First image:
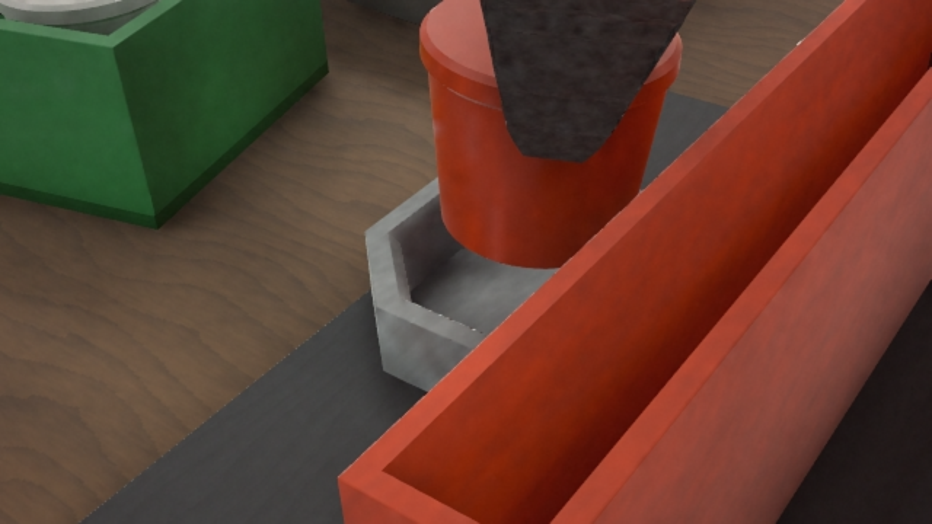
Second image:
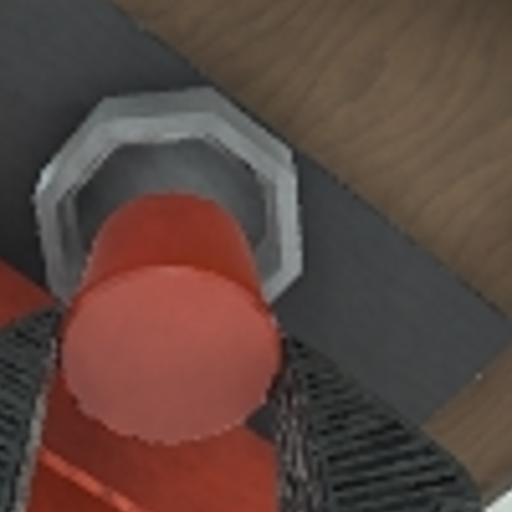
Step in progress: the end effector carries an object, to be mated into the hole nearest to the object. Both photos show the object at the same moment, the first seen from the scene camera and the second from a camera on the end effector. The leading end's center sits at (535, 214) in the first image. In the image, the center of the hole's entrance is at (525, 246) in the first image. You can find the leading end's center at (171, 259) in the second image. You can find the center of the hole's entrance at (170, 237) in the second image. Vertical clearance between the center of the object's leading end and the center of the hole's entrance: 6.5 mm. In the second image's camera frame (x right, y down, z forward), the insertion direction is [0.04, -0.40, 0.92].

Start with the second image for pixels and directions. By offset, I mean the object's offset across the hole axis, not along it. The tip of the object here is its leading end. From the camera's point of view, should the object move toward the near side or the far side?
Toward the near side.
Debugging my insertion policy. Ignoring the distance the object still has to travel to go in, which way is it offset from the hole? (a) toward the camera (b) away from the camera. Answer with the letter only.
b
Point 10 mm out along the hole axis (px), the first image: (524, 198)
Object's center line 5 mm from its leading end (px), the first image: (537, 189)
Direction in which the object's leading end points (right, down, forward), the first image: [-0.03, 0.81, 0.59]
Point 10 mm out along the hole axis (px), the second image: (169, 260)
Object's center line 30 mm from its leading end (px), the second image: (169, 349)
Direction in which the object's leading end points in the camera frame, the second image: [0.04, -0.47, 0.88]
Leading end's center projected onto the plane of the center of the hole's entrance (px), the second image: (171, 244)
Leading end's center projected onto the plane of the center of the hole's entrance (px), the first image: (535, 245)
